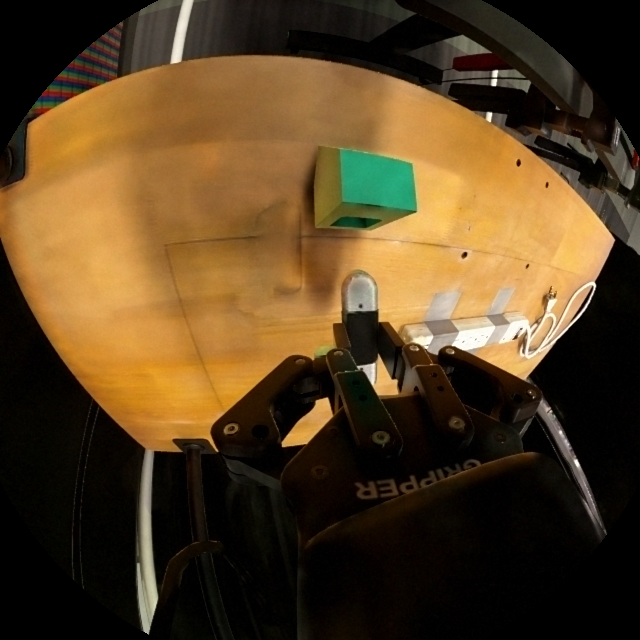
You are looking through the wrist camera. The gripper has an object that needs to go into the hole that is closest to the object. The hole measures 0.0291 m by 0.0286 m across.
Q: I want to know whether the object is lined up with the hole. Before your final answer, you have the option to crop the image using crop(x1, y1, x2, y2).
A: crop(220, 150, 490, 420)
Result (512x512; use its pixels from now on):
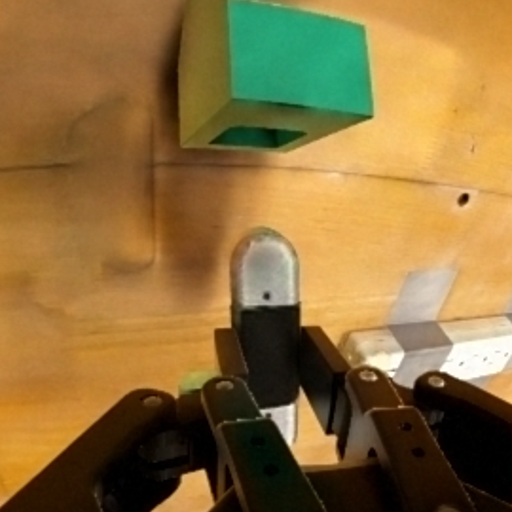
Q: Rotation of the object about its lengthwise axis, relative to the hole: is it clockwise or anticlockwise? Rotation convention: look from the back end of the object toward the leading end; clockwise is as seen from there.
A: anticlockwise
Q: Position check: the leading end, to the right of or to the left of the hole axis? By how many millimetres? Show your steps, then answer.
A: Leading end at [261, 228], hole at [256, 138]
Gap along the axis ≈ 32.4 mm
Pushed straight in, it lands at [258, 138]
Its miss has a component of 1.6 px to the right
Scale that way ≈ 2.84 px/mm
Offset = 1.6 / 2.84 = 0.6 mm
So: 0.6 mm right
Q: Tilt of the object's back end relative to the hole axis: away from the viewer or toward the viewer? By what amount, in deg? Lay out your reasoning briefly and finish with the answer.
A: If it were straight, the object would be seen about 88° from end-on
It's seen about 95° from end-on
Its back end leans 95 - 88 = 7° away from the viewer, so its leading end points toward the viewer
So: 7 degrees away
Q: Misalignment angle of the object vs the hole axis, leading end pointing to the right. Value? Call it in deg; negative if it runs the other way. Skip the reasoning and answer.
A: -2
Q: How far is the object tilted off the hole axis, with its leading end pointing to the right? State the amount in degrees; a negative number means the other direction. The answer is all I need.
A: -2
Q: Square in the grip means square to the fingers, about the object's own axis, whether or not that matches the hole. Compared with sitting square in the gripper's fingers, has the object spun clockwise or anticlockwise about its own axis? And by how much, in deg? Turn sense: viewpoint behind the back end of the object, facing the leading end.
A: 6 degrees anticlockwise
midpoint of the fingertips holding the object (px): [266, 351]
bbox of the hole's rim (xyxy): [206, 125, 312, 148]
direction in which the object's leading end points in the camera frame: [-0.07, -0.96, -0.28]
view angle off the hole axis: 77 degrees
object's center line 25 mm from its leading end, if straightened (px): [261, 299]
